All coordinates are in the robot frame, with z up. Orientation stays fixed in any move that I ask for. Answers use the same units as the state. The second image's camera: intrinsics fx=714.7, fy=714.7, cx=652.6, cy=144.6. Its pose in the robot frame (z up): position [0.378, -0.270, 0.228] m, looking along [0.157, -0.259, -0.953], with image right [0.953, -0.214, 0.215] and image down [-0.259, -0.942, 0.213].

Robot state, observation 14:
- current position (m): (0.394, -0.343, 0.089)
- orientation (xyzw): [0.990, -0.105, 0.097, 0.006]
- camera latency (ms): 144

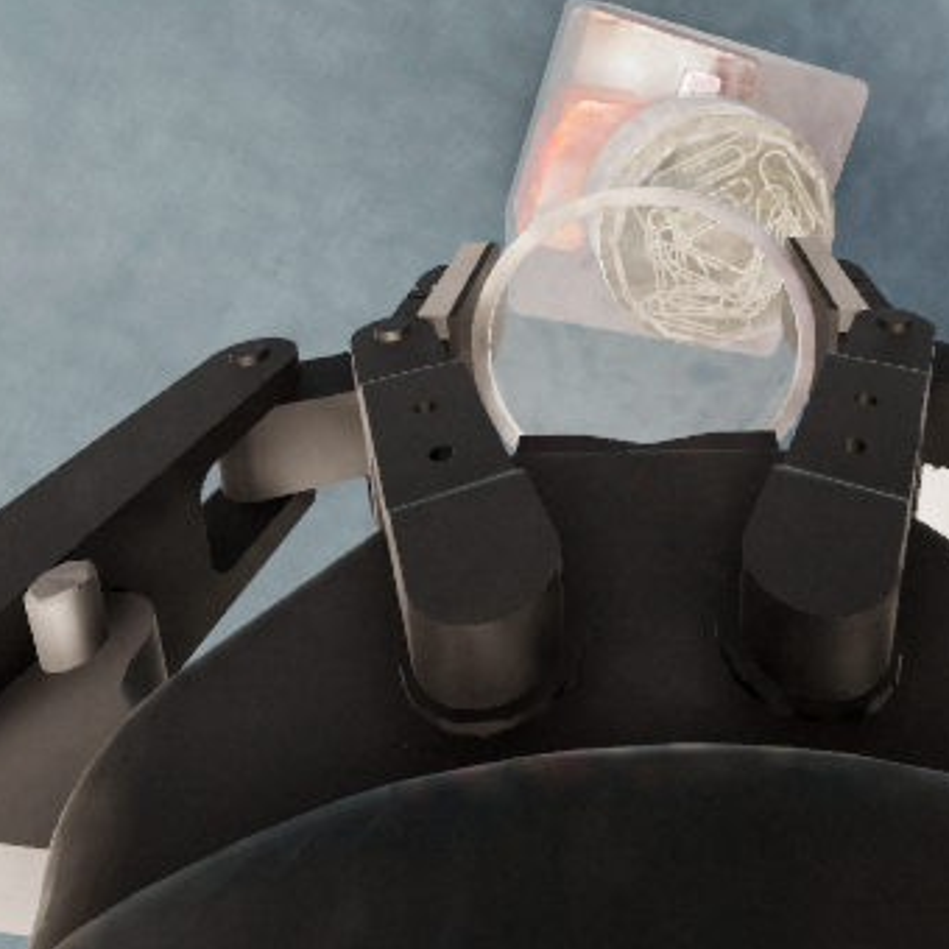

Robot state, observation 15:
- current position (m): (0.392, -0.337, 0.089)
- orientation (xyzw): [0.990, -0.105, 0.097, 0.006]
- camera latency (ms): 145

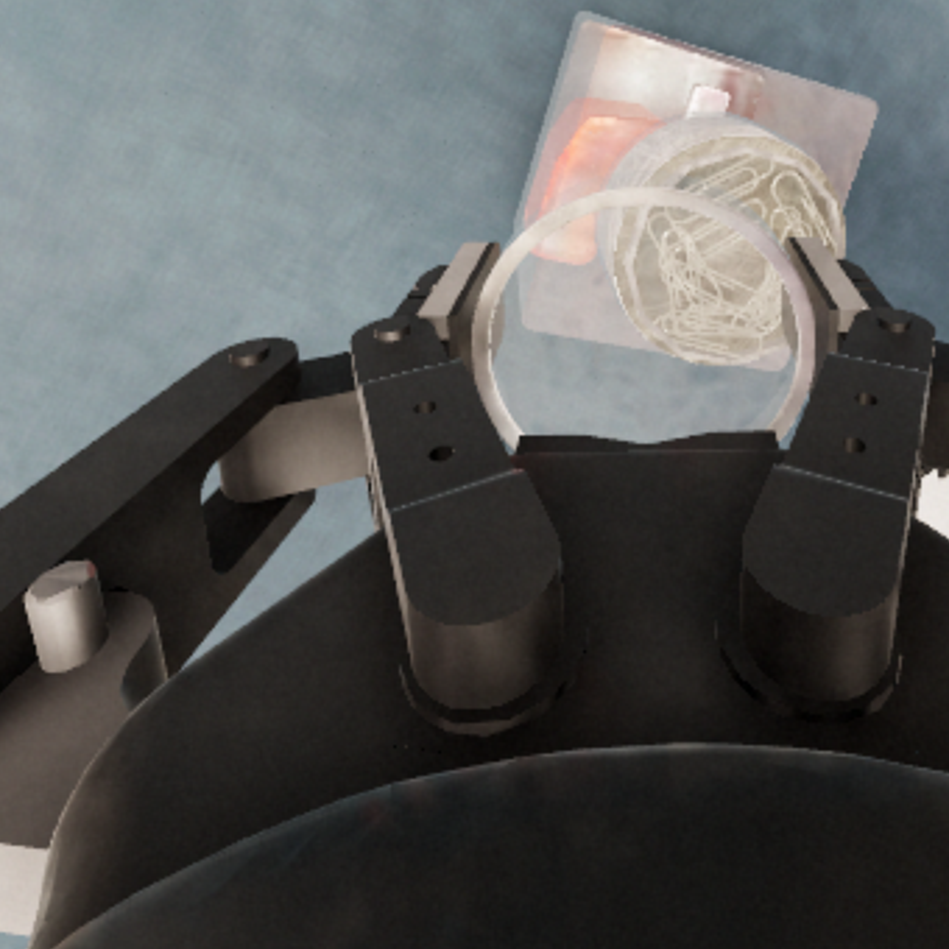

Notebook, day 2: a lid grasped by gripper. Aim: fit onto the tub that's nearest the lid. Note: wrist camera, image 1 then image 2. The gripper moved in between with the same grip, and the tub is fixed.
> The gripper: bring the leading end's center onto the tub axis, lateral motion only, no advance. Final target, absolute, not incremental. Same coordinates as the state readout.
(0.420, -0.343, 0.089)
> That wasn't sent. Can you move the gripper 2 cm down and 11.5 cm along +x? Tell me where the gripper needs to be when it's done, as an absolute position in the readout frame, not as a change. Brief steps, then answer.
Now at (0.392, -0.337, 0.089)
Move by (0.115, 0.000, -0.020)
x: 0.392 + 0.115 = 0.507
y: -0.337 + 0.000 = -0.337
z: 0.089 - 0.020 = 0.069
Answer: (0.507, -0.337, 0.069)
